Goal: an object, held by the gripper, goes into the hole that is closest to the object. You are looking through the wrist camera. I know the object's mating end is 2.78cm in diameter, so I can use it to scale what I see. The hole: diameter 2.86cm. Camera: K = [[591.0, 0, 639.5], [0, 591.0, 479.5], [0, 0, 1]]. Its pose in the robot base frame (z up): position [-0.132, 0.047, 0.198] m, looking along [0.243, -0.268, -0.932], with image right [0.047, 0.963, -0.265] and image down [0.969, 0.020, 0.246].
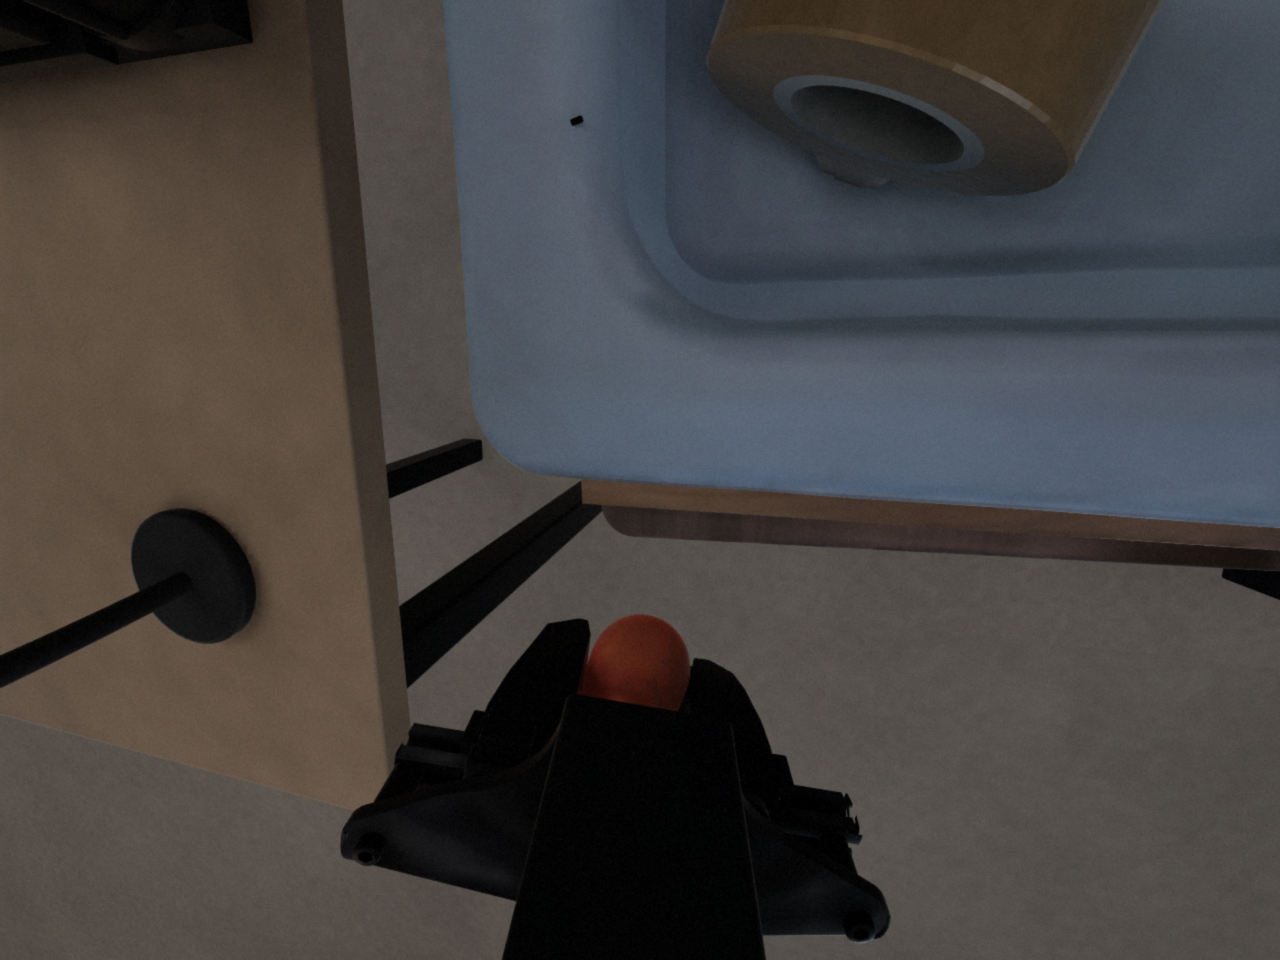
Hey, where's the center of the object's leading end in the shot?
(647, 641)

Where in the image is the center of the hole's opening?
(874, 128)

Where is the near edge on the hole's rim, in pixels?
(888, 97)

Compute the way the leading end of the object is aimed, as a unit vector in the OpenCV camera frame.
[0.14, -0.69, -0.71]

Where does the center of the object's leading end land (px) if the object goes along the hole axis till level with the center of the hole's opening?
(857, 145)

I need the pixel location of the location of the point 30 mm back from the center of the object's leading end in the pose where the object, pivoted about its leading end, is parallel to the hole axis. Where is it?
(608, 733)

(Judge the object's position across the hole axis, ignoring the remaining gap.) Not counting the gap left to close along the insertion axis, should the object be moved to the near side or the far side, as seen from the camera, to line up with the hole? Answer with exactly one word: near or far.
near

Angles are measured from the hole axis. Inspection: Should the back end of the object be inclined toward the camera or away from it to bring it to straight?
The back end should be inclined 26.8° toward the camera.

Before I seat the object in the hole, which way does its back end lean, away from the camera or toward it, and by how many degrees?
Away from the camera, by 26.8 degrees.

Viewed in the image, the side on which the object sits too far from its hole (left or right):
Left

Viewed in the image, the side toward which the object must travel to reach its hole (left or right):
Right

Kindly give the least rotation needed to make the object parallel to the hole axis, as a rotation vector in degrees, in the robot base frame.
[-11, -25, -2]
